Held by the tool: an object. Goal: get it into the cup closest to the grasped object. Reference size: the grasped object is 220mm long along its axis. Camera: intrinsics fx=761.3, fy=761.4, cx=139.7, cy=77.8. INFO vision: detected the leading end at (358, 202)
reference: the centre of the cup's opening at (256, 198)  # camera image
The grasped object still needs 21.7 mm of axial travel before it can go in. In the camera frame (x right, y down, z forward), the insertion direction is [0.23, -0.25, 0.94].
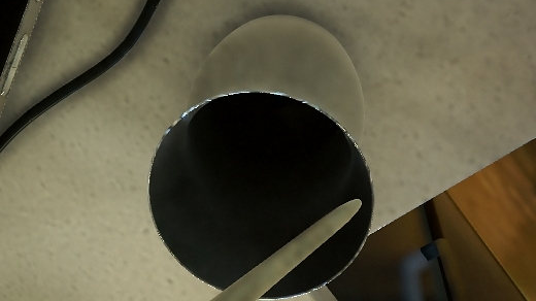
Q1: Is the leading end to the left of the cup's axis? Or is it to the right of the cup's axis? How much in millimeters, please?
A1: right, 33.5 mm
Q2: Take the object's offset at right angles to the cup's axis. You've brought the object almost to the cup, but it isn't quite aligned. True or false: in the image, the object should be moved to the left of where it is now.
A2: True
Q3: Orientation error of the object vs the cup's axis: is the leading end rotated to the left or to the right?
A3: right
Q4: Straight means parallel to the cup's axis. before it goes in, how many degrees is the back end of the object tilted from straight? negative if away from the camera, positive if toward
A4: +7°
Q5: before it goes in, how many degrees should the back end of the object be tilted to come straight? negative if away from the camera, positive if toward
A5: -7°
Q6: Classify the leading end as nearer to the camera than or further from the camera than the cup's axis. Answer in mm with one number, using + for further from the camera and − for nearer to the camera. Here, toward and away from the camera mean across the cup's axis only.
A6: -11.3
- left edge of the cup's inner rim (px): (149, 188)
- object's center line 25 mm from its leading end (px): (332, 222)
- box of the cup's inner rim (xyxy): [150, 92, 371, 297]
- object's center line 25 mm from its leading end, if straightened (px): (362, 237)
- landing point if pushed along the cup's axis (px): (355, 176)
